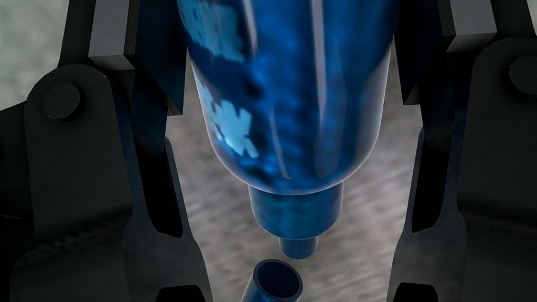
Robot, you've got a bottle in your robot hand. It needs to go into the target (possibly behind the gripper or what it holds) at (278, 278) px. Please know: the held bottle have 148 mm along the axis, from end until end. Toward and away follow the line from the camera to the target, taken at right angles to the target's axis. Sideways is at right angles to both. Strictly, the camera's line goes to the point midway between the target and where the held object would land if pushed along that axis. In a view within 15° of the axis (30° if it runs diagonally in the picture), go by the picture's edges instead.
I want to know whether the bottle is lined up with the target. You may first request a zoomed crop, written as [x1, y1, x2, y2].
[170, 82, 390, 302]
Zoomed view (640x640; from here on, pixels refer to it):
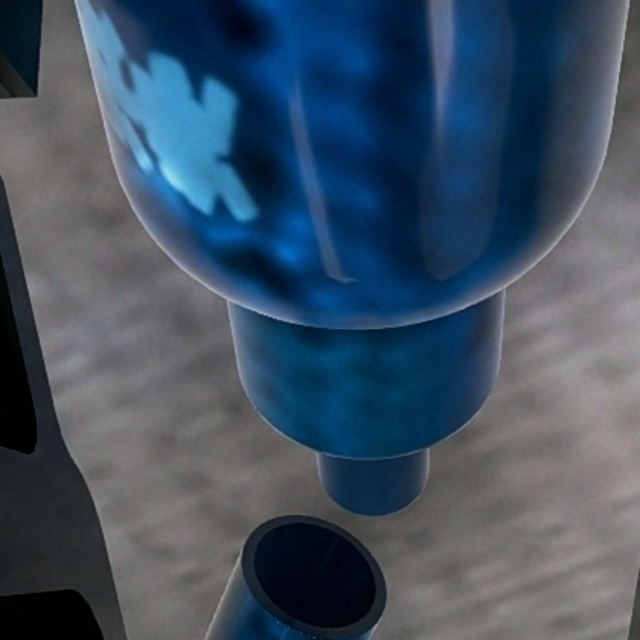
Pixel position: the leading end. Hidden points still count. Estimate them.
(373, 472)
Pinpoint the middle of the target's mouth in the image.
(315, 573)
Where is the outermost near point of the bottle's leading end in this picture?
(357, 518)
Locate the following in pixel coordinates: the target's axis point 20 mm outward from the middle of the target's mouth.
(372, 452)
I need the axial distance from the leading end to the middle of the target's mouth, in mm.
16 mm
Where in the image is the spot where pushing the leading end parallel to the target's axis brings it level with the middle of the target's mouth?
(329, 563)
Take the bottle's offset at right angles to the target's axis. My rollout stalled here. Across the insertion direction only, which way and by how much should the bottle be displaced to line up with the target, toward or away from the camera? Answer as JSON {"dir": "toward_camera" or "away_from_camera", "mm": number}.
{"dir": "toward_camera", "mm": 2}
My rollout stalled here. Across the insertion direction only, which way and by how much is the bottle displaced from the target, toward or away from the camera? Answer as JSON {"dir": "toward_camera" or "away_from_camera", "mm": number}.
{"dir": "away_from_camera", "mm": 2}
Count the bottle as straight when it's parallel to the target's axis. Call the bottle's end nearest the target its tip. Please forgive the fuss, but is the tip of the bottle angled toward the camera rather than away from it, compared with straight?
No
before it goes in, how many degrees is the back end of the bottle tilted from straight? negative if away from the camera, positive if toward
+18.9°
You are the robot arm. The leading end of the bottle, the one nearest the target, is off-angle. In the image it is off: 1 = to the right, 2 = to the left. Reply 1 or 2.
1
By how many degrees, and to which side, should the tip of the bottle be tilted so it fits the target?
15.9° to the left
